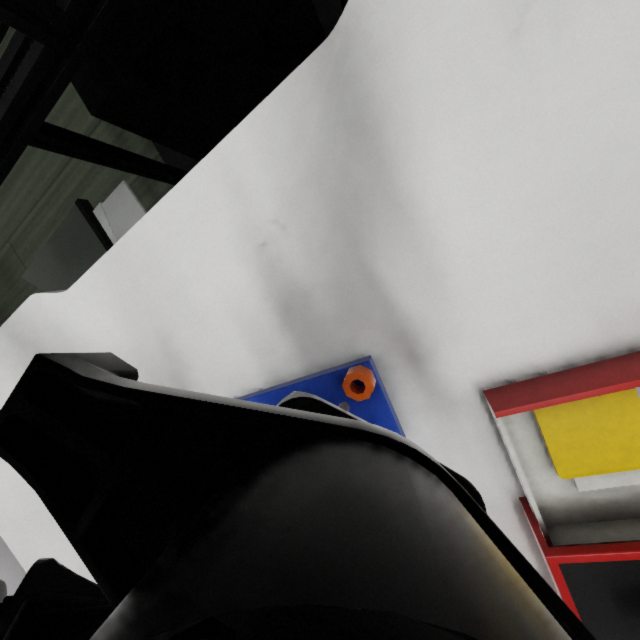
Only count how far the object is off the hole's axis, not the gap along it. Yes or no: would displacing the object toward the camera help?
Yes
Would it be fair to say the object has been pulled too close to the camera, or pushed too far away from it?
pushed
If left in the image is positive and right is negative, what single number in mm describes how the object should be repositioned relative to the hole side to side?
-3.6 mm
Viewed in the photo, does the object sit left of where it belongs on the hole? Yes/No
Yes
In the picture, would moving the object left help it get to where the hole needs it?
No
